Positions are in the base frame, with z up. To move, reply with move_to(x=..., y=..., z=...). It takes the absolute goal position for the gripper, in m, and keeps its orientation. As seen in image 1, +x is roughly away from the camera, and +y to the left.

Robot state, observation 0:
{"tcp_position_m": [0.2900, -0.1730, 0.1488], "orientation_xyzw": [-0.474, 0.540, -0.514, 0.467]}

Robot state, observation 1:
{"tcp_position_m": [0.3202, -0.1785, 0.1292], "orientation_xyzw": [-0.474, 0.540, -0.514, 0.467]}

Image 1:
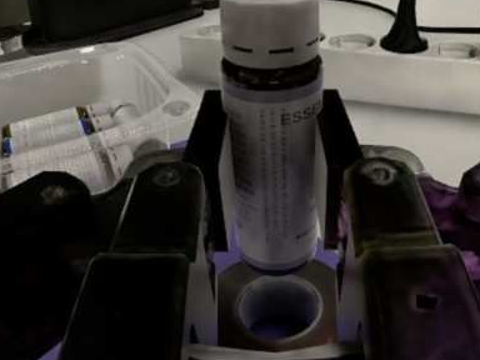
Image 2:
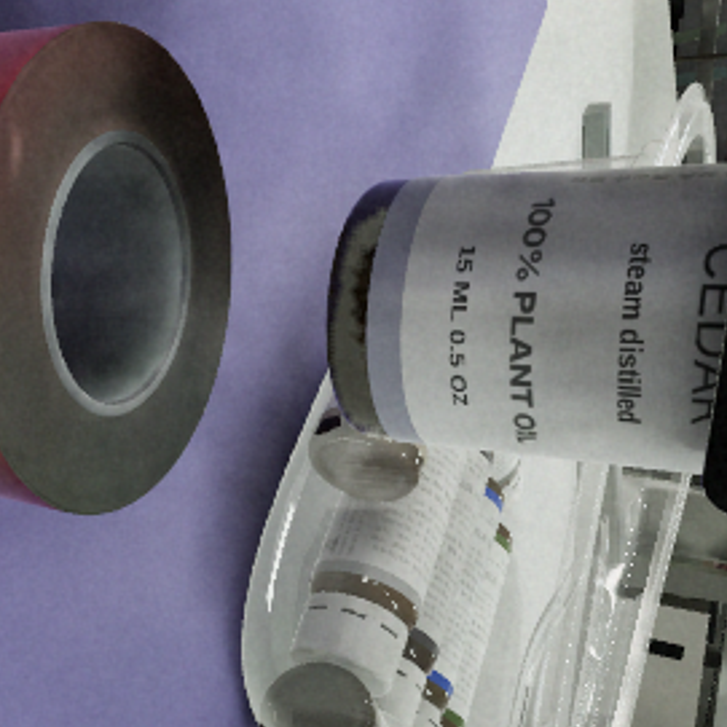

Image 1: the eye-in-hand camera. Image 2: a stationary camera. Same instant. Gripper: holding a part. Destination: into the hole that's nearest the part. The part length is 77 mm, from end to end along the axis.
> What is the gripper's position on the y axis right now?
-0.1785
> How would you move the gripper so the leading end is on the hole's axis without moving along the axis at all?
move_to(x=0.3179, y=-0.1781, z=0.1292)
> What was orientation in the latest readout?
[-0.474, 0.540, -0.514, 0.467]
